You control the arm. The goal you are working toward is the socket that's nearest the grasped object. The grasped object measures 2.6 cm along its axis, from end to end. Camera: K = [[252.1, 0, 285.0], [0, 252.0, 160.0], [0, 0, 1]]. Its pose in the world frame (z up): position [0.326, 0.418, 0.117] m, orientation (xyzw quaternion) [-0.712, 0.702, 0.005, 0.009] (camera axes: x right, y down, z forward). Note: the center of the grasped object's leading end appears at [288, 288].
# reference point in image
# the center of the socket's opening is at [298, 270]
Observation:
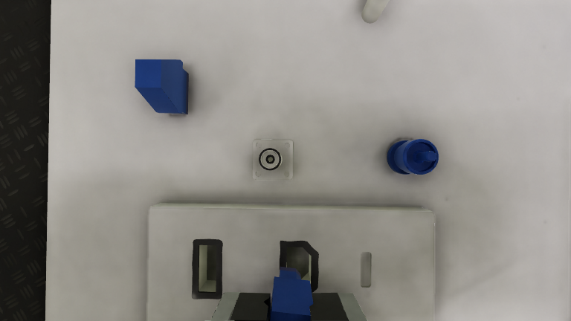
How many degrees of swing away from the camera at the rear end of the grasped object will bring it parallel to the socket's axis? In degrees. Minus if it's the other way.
-8
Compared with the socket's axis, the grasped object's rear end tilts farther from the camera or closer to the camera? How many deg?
farther, 8°
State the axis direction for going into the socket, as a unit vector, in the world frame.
[0.00, 0.00, -1.00]
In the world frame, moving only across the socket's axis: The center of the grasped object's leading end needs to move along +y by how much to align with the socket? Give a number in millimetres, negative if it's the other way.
-4
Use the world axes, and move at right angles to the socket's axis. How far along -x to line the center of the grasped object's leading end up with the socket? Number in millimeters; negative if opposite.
-4
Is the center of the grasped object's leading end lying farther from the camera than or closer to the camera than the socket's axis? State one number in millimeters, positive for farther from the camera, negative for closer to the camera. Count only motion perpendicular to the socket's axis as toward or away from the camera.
4
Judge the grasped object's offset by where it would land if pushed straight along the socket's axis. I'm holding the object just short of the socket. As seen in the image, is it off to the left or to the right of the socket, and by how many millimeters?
To the left, 4 mm
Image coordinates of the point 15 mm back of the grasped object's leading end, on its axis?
[288, 318]
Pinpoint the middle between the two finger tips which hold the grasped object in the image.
[288, 312]
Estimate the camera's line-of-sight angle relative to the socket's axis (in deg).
23°
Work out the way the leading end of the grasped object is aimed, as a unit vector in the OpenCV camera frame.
[0.00, -0.13, 0.99]
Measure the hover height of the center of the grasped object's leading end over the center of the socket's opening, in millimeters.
7 mm
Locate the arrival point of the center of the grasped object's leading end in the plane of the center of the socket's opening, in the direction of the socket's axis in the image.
[288, 279]
